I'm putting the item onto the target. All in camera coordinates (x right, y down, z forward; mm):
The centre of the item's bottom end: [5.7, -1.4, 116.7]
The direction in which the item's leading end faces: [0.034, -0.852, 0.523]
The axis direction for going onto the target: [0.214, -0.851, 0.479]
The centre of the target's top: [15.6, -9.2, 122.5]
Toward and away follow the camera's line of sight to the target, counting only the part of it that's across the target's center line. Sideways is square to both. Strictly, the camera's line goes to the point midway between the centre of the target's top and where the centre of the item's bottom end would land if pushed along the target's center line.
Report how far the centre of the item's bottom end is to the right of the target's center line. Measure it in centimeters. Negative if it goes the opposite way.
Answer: -0.77

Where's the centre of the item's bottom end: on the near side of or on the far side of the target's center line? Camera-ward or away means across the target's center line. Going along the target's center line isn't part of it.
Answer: Near side

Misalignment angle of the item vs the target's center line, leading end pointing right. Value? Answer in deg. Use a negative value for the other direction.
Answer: -10

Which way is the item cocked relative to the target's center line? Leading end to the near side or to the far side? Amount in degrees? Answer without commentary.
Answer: 3° to the far side
